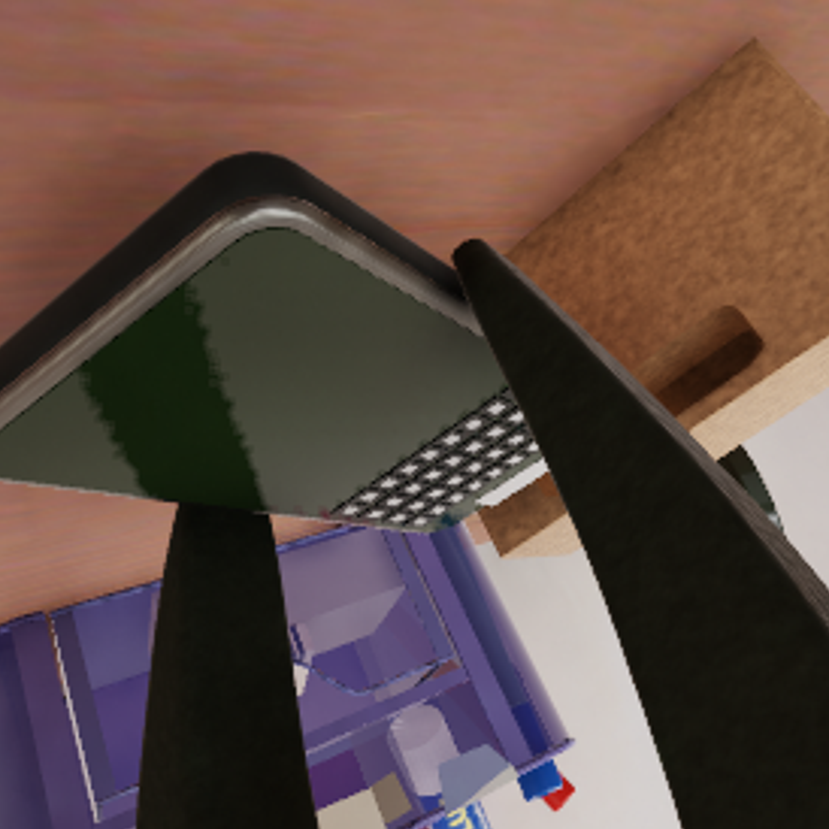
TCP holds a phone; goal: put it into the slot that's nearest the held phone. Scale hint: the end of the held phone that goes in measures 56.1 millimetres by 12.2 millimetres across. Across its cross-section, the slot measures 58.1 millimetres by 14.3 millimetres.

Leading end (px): x=525, y=459
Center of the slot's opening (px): x=635, y=406
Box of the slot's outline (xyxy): [527, 308, 760, 493]
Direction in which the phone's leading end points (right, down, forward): [0.58, 0.21, 0.78]
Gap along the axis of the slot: 8.8 mm
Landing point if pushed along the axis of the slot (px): x=543, y=462
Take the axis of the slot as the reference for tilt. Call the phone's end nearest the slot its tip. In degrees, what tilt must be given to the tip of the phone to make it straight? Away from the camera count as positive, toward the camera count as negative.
+5°
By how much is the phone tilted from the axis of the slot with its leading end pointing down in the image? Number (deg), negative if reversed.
4
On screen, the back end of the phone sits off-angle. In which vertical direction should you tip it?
Down
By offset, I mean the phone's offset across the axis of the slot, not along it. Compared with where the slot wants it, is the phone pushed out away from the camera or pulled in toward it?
Pushed out
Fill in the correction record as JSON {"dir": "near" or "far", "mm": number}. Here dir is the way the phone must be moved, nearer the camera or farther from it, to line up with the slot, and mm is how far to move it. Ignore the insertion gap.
{"dir": "near", "mm": 18.4}
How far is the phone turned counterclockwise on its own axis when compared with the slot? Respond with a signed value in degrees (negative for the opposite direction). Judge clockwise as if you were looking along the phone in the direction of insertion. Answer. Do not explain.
-3
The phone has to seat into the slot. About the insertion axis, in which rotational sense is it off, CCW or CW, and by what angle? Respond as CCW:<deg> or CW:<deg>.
CW:3
